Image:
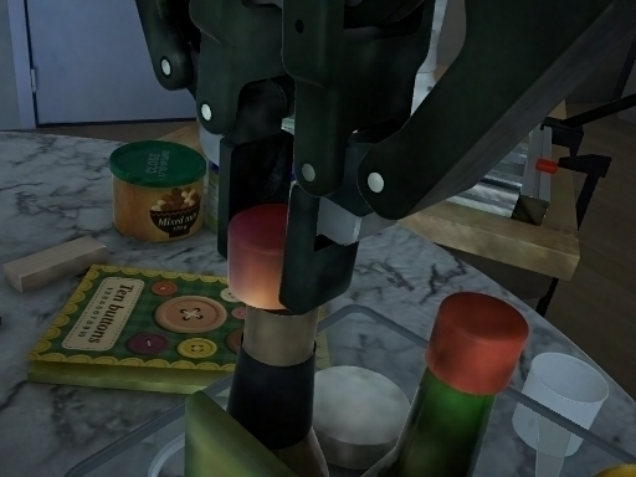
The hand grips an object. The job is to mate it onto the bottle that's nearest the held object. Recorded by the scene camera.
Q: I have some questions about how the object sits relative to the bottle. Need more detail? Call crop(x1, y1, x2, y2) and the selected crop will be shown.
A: crop(170, 210, 350, 390)
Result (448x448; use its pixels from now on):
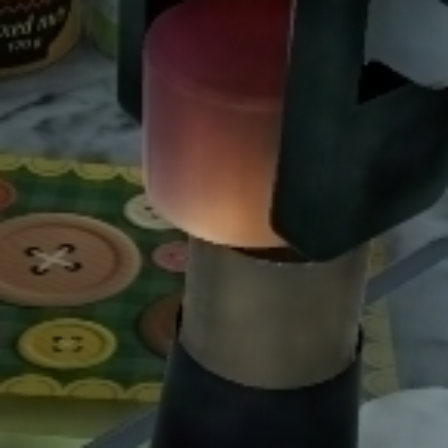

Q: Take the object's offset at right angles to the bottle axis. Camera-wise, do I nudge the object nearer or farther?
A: nearer

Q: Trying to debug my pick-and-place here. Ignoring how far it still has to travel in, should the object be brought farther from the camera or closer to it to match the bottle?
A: Closer

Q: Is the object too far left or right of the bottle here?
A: left

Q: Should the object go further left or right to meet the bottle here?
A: right

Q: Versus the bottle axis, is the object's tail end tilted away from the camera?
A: No

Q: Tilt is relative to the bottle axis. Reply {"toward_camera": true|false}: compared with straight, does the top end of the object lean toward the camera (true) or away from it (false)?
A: {"toward_camera": true}
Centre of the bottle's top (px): (285, 208)
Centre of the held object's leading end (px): (254, 178)
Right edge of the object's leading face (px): (363, 187)
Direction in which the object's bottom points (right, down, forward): [-0.09, 0.83, 0.55]
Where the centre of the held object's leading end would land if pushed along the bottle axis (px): (251, 198)
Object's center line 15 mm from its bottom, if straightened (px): (267, 63)
